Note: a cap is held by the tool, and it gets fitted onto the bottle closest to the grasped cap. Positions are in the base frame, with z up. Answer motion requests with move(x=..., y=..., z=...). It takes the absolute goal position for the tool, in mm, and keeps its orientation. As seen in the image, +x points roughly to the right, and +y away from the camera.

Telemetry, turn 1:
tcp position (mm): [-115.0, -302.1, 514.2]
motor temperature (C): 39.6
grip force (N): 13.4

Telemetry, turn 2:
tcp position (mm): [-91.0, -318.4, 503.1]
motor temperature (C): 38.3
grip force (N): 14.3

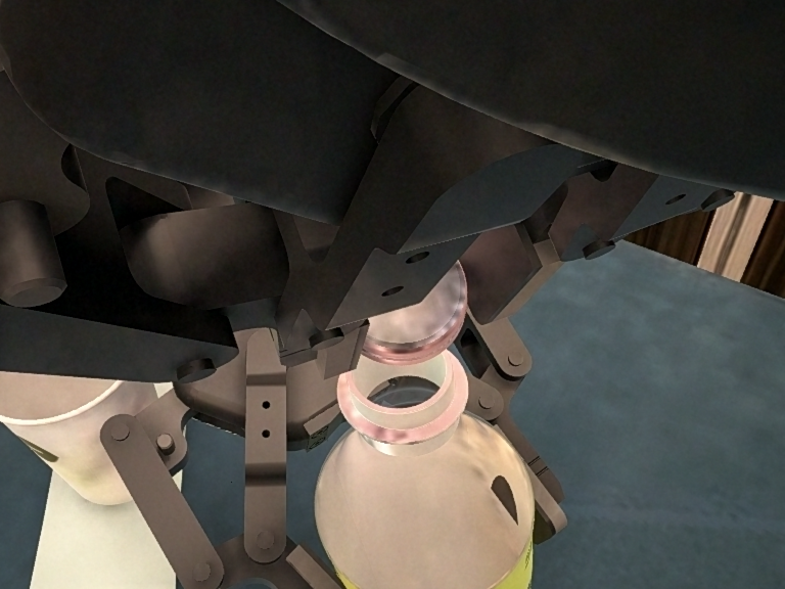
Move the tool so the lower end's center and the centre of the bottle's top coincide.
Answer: move(x=-91.8, y=-318.0, z=479.5)
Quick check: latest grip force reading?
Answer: 14.3 N
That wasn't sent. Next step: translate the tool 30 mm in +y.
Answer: move(x=-91.0, y=-288.4, z=503.1)
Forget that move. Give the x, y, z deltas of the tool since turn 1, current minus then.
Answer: [24.0, -16.3, -11.1]
